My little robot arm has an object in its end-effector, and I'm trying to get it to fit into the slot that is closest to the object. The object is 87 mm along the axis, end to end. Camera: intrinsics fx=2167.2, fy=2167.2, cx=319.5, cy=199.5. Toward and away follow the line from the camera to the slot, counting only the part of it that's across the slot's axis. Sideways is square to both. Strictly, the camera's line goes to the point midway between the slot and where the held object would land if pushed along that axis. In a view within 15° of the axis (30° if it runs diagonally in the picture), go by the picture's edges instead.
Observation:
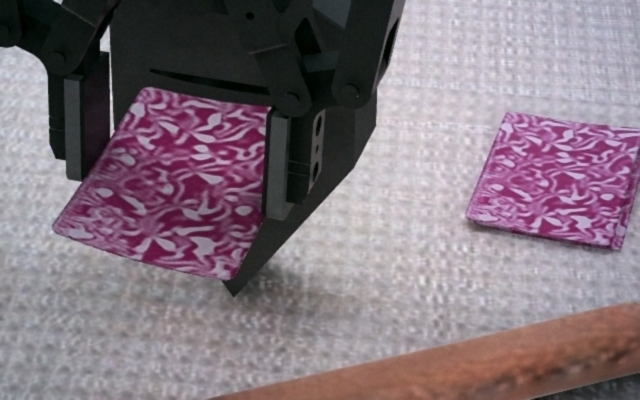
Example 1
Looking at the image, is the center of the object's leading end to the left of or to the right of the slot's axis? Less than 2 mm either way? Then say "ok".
ok
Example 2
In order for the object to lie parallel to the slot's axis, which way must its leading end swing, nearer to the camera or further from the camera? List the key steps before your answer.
If it were straight, the object would be seen about 34° from end-on
It's seen about 39° from end-on
Its rear end leans 39 - 34 = 5° further from the camera, so its leading end points nearer to the camera
Answer: Further
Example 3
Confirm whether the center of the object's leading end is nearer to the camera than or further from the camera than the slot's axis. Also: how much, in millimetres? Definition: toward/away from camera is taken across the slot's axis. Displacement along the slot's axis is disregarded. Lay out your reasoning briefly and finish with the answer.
Leading end at (226, 99), slot at (231, 85)
Gap along the axis ≈ 17.8 mm
Pushed straight in, it lands at (242, 74)
Its miss has a component of 16.0 px nearer to the camera
Scale that way ≈ 2.46 px/mm
Offset = 16.0 / 2.46 = 6.5 mm
Answer: Nearer, 6.5 mm
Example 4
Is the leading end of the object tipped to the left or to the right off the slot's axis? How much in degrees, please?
Left, 3 degrees
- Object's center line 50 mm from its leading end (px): (178, 188)
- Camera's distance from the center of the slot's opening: 73.5 cm
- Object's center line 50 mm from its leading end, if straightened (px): (176, 175)
